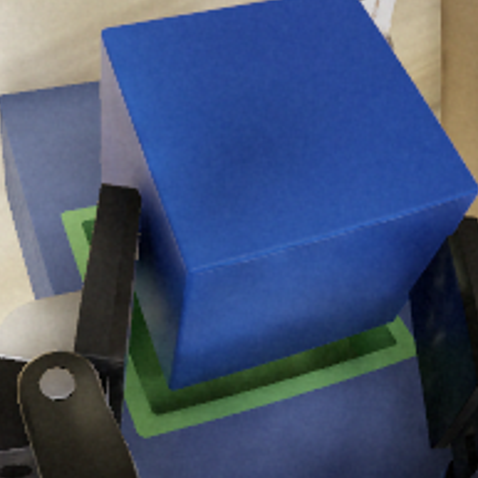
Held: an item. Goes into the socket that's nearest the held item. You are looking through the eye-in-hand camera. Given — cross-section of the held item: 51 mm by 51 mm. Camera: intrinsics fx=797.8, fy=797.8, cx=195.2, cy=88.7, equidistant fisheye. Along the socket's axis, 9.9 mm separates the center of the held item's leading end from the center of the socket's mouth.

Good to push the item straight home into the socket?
No. Swing the item's tail end 2.7° left and 12.8° away from the camera, pivoting on its leading end. Then guide it straight in.
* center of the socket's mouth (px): [232, 282]
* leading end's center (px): [244, 255]
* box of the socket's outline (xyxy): [80, 180, 398, 416]
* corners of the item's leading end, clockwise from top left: [100, 187], [304, 141], [395, 322], [169, 393]
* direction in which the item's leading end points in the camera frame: [-0.09, 0.66, 0.75]
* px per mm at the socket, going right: 4.4
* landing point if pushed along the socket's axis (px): [239, 284]
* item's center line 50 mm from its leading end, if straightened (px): [277, 64]
